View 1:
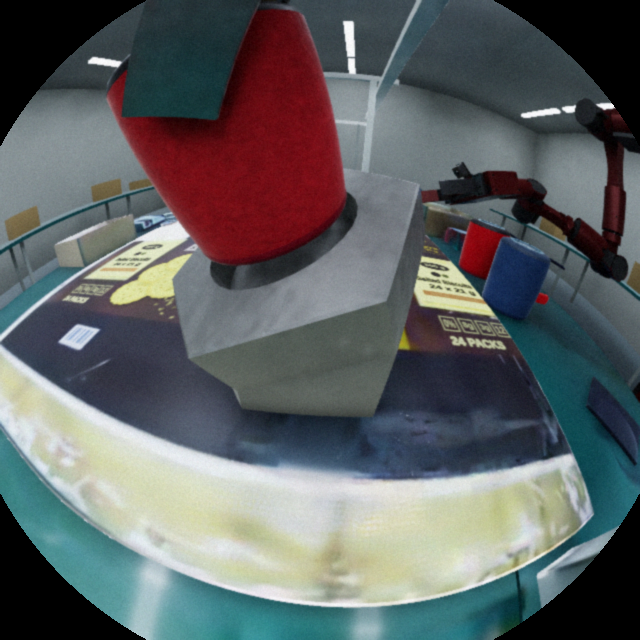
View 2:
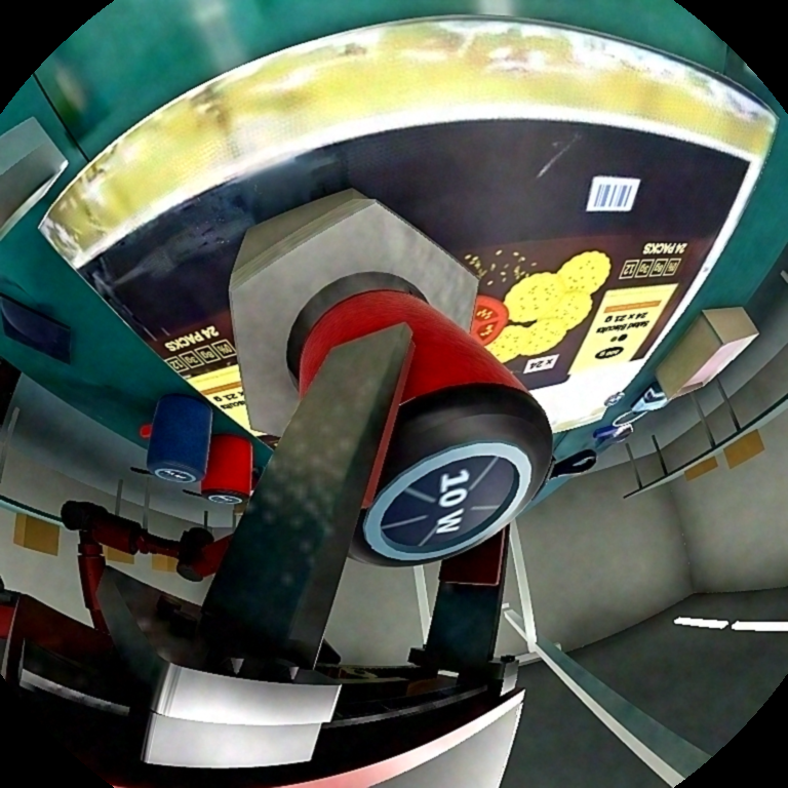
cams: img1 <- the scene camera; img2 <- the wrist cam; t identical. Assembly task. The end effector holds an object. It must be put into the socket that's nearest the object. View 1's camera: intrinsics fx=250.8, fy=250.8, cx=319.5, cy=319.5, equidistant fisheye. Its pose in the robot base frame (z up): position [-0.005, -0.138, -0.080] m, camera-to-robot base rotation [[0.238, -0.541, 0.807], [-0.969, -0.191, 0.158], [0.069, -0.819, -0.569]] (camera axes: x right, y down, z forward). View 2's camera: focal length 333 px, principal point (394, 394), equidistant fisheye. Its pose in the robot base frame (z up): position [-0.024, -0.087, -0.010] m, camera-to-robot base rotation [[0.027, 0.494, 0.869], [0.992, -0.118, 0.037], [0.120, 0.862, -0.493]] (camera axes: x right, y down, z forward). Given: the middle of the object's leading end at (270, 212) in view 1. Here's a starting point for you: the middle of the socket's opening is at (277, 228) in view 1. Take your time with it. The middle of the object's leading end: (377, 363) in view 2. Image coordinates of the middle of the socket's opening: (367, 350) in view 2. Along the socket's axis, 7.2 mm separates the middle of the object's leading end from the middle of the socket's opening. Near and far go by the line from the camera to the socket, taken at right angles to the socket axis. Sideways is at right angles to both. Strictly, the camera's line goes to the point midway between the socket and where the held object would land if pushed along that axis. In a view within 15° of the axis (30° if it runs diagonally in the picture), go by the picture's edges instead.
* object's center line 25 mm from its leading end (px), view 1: (251, 167)
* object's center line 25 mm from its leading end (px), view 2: (391, 390)
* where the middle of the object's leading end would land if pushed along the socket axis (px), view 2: (372, 357)
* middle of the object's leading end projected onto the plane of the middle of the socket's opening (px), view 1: (276, 223)
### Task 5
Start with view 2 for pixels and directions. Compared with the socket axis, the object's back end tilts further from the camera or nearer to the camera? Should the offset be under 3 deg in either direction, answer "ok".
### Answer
nearer
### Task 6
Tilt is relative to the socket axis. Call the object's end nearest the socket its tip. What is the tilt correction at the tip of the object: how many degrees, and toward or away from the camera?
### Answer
5° toward the camera
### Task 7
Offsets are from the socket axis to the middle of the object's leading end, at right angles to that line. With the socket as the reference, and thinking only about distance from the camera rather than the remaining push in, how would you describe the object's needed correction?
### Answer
Closer to the camera
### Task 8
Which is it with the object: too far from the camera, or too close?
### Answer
Too far from the camera, 5.1 mm.
